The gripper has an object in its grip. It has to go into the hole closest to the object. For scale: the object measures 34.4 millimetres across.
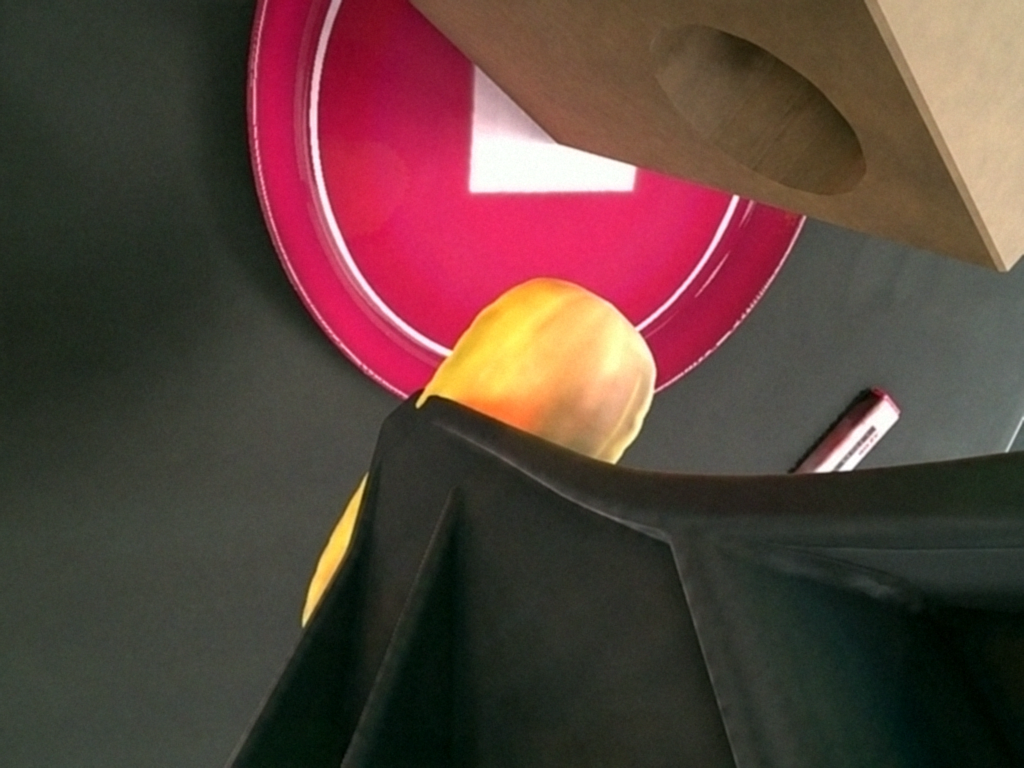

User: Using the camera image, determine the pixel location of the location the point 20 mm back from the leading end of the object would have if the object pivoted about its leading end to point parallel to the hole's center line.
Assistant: [538, 396]
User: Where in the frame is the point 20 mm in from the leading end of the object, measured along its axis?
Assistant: [538, 396]
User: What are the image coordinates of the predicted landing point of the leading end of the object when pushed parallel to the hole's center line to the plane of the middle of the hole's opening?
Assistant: [742, 130]
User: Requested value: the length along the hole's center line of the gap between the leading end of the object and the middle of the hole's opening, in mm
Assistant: 34 mm
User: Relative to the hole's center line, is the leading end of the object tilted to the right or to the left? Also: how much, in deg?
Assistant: Right, 0.1°
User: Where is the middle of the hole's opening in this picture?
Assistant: [750, 117]
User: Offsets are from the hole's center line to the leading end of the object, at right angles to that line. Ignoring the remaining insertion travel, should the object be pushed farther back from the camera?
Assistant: No.
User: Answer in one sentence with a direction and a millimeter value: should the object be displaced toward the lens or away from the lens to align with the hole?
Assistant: It should be displaced 6 mm toward the lens.
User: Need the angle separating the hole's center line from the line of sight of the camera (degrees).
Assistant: 68.7°
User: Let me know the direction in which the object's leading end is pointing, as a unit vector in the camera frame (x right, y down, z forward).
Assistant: [0.60, -0.79, -0.16]
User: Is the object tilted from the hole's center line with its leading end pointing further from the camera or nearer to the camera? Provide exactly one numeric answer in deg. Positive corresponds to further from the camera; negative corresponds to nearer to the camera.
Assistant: -0.1
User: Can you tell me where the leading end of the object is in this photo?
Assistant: [610, 303]
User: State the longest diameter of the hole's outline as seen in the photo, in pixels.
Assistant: 252 px
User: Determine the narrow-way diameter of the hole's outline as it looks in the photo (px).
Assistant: 108 px
